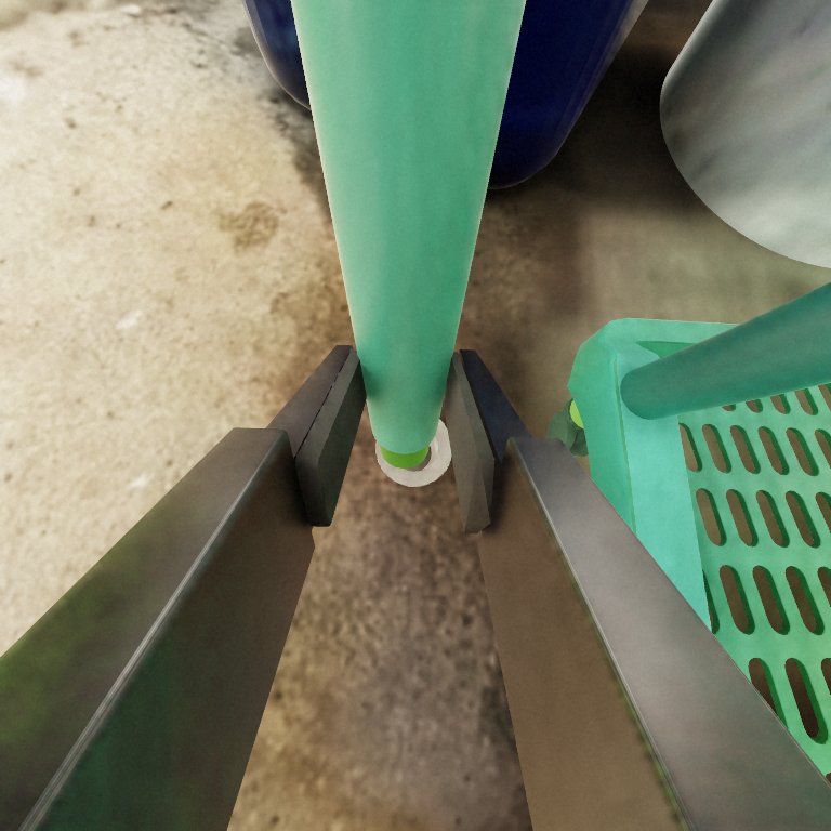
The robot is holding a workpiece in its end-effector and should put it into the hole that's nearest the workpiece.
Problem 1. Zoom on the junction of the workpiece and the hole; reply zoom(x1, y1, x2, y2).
zoom(170, 240, 520, 590)
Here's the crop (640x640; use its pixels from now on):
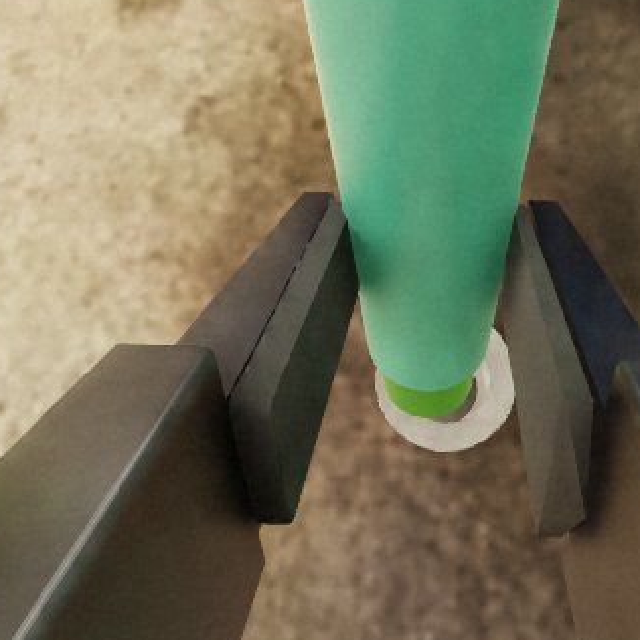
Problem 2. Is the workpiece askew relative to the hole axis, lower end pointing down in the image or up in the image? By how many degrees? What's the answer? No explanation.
Down, 20.0°
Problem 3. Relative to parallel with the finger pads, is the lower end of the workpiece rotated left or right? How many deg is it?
0.0°
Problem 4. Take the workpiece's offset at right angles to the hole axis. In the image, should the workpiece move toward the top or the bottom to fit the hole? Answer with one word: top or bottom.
top
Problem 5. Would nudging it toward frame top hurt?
No
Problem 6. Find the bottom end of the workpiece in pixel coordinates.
x=428, y=377
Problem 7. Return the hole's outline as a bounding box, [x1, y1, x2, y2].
[402, 335, 490, 423]
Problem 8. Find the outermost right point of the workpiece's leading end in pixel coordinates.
x=472, y=377
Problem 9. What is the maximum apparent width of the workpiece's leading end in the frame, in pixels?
89 px
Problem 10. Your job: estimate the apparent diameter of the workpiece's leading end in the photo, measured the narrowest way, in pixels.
81 px
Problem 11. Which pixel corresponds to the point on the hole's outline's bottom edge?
x=446, y=423
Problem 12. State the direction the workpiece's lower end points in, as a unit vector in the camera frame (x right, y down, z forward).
[-0.04, 0.52, 0.85]
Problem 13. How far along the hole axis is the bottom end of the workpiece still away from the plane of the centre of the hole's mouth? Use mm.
Hard to tell from nearly end-on: about 24 to 40 mm. A look from the side would help.
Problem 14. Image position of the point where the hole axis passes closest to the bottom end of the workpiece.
x=450, y=367
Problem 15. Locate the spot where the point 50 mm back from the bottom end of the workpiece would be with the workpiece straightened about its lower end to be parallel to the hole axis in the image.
x=427, y=341
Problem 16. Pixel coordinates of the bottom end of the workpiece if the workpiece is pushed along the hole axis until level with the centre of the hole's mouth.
x=428, y=387
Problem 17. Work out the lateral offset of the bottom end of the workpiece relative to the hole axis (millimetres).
6 mm
